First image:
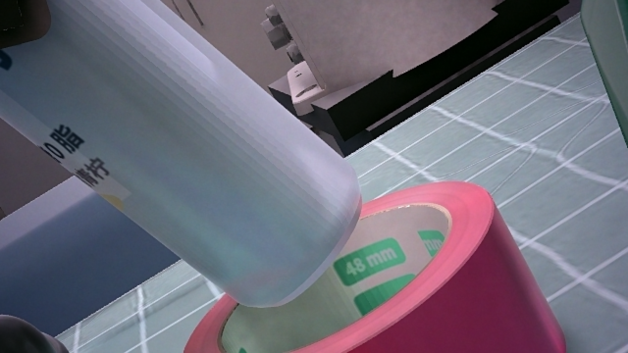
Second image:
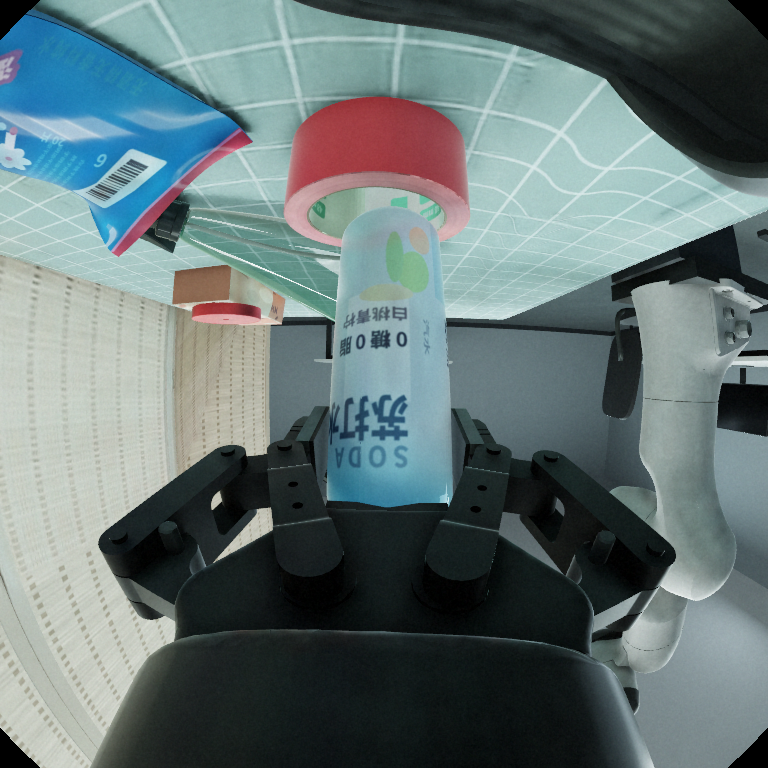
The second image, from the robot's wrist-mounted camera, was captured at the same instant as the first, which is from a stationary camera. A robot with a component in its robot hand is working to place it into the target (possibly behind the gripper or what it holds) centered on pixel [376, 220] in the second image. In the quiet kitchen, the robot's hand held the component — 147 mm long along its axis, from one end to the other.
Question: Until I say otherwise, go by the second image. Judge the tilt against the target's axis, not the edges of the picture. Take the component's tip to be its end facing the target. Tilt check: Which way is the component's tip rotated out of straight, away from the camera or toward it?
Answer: The tip is rotated 19° away from the camera.

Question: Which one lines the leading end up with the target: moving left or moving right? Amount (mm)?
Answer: left, 8 mm

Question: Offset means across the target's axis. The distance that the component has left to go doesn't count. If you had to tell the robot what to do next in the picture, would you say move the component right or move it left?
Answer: I'd say move it left.
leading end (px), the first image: [313, 248]
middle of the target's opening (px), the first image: [332, 276]
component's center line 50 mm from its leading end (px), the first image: [181, 140]
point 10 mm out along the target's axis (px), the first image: [315, 247]
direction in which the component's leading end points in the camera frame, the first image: [0.74, 0.62, 0.27]
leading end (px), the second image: [390, 232]
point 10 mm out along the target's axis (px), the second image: [376, 236]
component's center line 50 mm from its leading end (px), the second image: [390, 312]
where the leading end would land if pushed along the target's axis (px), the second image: [390, 220]
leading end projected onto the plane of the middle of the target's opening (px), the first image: [325, 270]

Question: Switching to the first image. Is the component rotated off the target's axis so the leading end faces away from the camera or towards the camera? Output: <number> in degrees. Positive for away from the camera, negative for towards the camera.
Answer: 1
